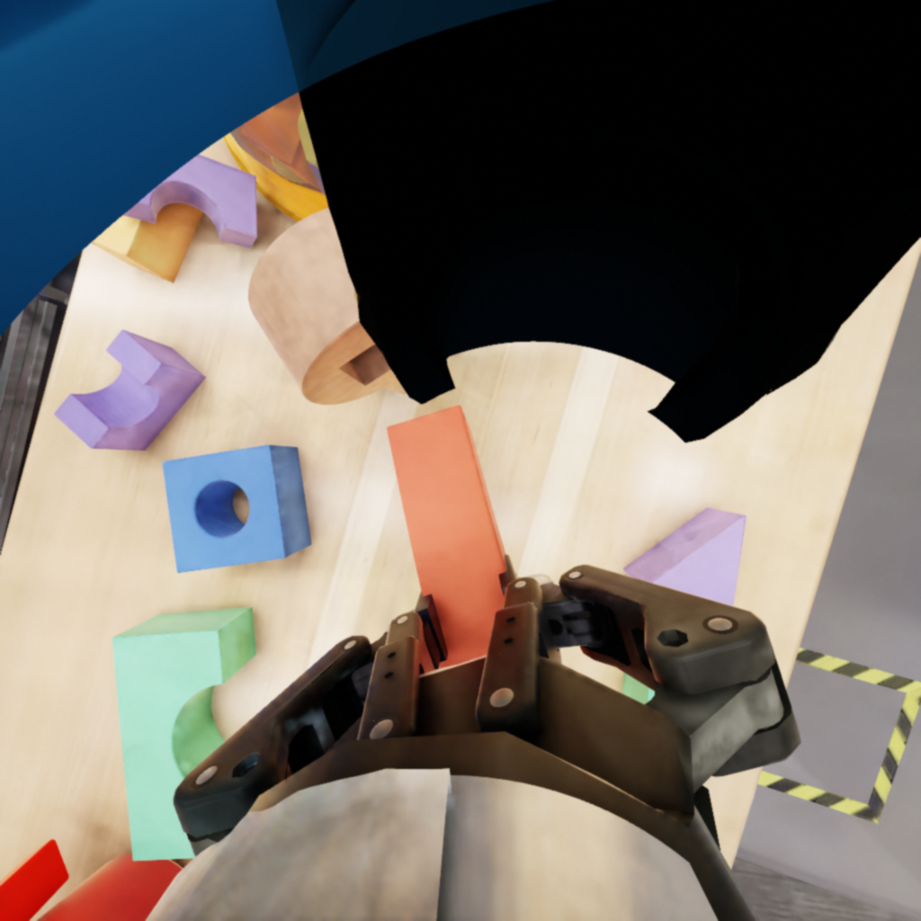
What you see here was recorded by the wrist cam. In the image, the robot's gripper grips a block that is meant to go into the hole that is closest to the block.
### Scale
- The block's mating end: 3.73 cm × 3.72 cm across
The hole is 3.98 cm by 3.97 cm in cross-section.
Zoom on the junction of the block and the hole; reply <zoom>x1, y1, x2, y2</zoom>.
<zoom>100, 290, 620, 810</zoom>
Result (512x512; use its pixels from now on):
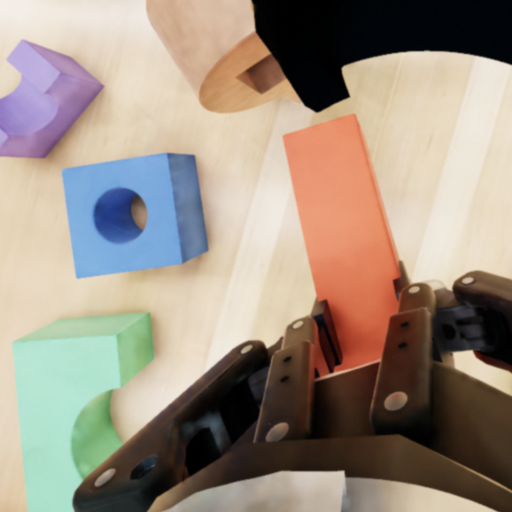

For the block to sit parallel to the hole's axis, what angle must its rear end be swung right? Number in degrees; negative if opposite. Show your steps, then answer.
Leading end at (326, 135)
50 mm back along its center line: (350, 228)
If it were straight, that would be at (378, 216)
The difference has a component of 28.9 px left
At about 1.99 px/mm, that's 28.9 / 1.99 = 14.5 mm
Its rear end leans asin(14.5 / 50) = 17° that way, so its leading end points right
So: 17

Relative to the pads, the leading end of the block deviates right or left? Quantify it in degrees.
3 degrees right

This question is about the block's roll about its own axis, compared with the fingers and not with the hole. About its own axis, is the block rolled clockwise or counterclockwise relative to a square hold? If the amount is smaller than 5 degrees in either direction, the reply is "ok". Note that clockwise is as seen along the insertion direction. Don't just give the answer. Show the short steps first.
Across its leading end, its midline runs from (293, 146) to (360, 125)
Square in the fingers, that would run from (293, 145) to (360, 125)
So it's rolled about 0°
So: ok

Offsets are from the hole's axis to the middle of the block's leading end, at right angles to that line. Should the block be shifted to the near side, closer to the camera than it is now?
Yes

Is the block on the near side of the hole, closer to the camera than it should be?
No

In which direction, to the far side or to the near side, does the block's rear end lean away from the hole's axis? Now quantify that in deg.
14 degrees to the near side

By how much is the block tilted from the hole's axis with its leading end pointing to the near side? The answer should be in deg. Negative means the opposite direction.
-14

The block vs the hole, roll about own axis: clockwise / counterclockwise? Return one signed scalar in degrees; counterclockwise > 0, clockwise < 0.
0
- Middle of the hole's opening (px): (281, 66)
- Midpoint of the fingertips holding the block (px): (368, 289)
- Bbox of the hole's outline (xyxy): [234, 30, 319, 94]
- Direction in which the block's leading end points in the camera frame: [-0.25, -0.93, 0.26]
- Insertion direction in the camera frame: [-0.54, -0.84, 0.03]
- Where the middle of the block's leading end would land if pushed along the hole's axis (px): (283, 66)
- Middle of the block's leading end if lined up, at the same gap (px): (325, 135)
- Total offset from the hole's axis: 2.4 mm
